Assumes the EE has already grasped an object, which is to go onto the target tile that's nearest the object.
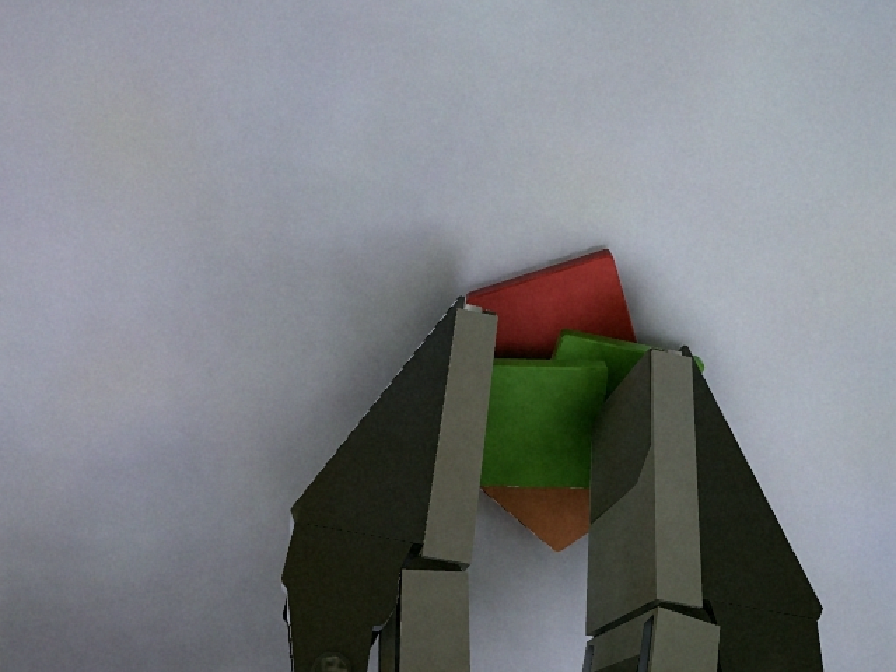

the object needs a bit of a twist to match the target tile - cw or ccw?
cw
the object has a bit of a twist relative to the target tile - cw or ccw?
ccw
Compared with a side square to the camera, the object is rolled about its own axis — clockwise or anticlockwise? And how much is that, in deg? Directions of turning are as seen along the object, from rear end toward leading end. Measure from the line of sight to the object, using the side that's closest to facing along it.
Clockwise, 8.9°
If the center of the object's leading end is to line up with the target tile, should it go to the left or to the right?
Right
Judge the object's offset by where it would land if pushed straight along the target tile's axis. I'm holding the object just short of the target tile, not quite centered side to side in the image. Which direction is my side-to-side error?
Leftward.
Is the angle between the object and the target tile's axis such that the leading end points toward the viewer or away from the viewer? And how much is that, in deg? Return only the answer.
0.0°
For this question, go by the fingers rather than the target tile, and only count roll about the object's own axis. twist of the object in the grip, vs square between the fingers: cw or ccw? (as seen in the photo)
ccw
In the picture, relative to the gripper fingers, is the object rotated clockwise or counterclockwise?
It's rotated counterclockwise.
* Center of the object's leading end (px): x=526, y=420
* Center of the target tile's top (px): x=611, y=411
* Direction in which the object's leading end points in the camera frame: [0.02, -0.48, 0.88]
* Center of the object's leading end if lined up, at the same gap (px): x=611, y=412
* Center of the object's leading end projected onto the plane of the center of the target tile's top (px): x=526, y=419
